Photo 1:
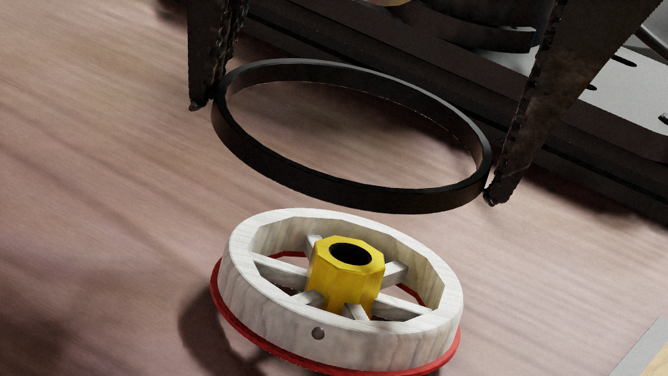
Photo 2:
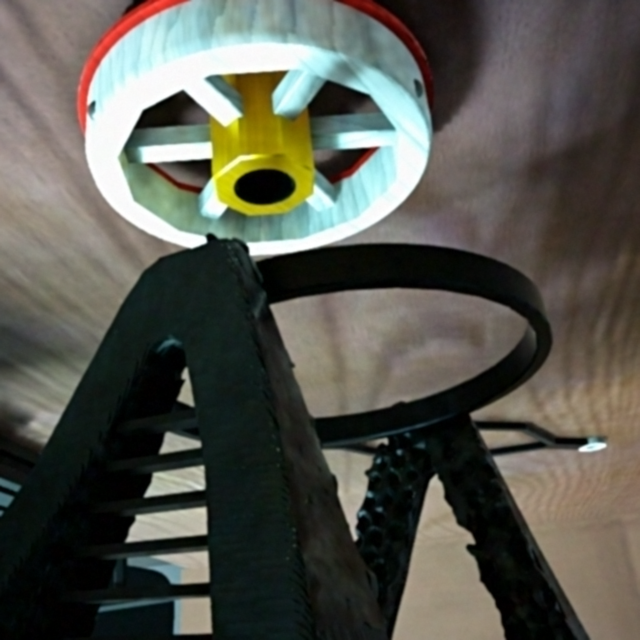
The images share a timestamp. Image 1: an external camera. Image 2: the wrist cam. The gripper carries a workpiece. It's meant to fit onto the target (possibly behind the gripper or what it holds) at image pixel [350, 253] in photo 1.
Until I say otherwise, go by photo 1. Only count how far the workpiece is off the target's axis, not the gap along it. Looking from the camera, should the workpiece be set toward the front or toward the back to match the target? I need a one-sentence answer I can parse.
It should be set toward the back.
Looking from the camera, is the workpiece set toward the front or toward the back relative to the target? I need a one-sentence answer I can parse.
It is set toward the front.
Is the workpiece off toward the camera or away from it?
toward
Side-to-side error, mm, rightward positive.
-7.8 mm
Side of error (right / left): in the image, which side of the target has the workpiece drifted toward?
Left
